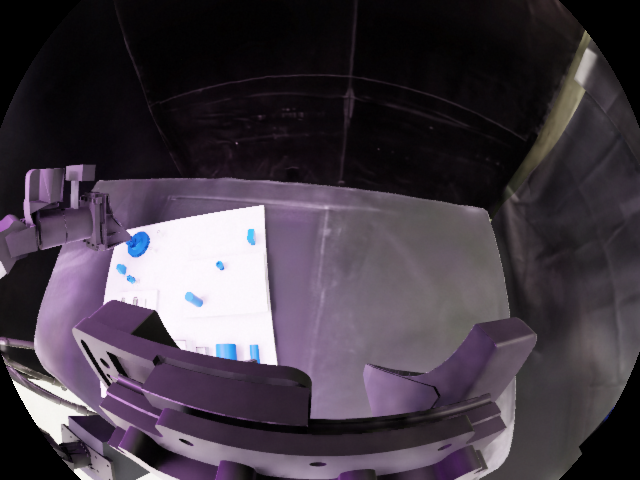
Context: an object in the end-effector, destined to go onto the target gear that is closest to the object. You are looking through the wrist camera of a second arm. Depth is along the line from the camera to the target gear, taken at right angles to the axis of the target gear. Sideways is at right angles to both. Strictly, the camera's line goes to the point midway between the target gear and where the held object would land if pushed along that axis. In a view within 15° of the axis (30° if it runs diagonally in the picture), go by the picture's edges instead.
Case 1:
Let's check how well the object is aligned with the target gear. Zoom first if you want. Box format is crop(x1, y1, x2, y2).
crop(70, 190, 170, 290)
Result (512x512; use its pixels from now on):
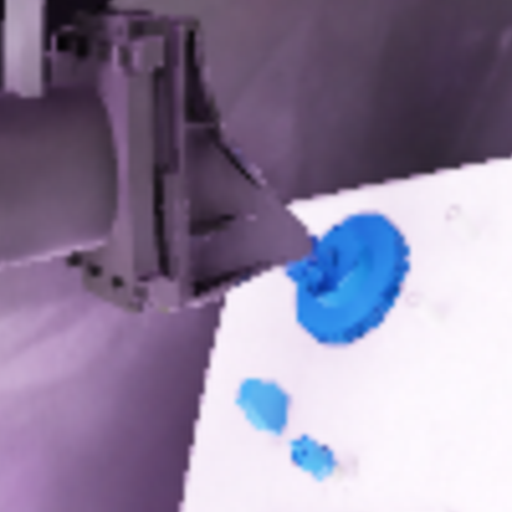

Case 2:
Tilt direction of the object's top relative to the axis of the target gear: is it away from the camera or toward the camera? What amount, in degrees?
Unclear from this view: somewhere between 14° toward and 18° away. I'd look again from closer, or from another side.

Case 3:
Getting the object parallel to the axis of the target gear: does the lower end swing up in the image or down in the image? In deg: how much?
Can't tell exactly from this view: somewhere between 9° up and 23° down. I'd look again from closer, or from another side.

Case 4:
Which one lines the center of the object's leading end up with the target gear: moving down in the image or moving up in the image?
Up
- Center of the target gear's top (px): (330, 259)
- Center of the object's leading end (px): (313, 268)
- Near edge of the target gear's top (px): (348, 275)
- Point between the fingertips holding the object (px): (297, 237)
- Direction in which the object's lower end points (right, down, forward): [-0.02, 0.54, 0.84]

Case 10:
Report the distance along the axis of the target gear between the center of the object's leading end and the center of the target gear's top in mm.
Hard to tell at this size: about 0 to 40 mm. A closer look would settle it.
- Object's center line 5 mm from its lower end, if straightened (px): (307, 262)
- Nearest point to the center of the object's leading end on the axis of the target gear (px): (321, 251)
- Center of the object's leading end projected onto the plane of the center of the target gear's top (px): (322, 276)
